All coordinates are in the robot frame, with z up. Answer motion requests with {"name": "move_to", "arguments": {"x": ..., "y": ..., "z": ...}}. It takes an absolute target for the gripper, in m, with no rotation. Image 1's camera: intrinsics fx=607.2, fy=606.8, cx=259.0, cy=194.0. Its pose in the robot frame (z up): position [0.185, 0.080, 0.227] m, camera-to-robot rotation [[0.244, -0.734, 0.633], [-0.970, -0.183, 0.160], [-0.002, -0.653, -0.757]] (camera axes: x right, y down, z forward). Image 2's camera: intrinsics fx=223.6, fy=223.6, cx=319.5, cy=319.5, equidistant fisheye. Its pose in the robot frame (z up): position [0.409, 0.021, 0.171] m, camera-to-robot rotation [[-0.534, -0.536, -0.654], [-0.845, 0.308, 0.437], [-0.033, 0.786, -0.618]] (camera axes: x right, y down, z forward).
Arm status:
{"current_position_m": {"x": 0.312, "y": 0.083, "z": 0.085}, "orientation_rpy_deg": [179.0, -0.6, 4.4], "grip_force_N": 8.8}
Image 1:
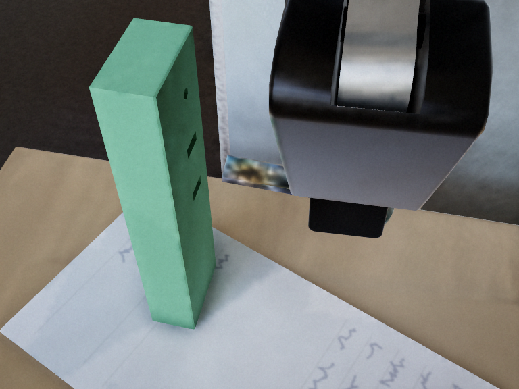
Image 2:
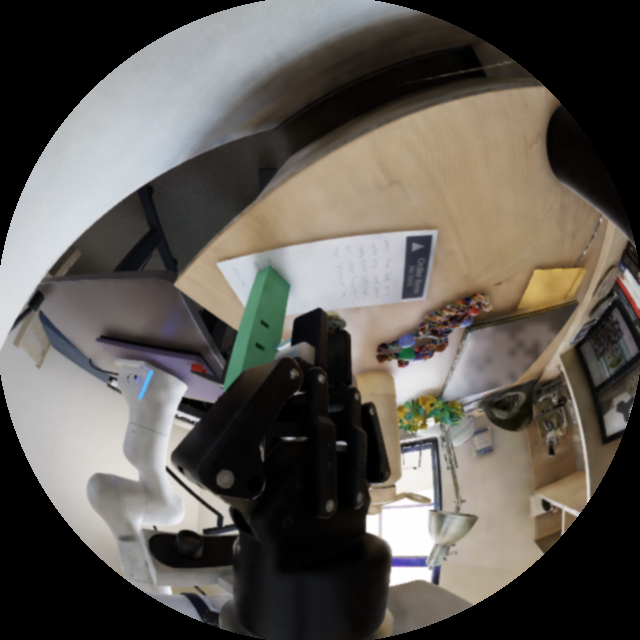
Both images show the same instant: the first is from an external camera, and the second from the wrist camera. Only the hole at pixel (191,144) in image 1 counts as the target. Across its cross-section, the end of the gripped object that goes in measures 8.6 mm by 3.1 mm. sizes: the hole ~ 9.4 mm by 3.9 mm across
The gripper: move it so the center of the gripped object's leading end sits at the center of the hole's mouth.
{"name": "move_to", "arguments": {"x": 0.320, "y": 0.096, "z": 0.084}}
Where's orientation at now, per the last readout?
[179.0, -0.6, 4.4]
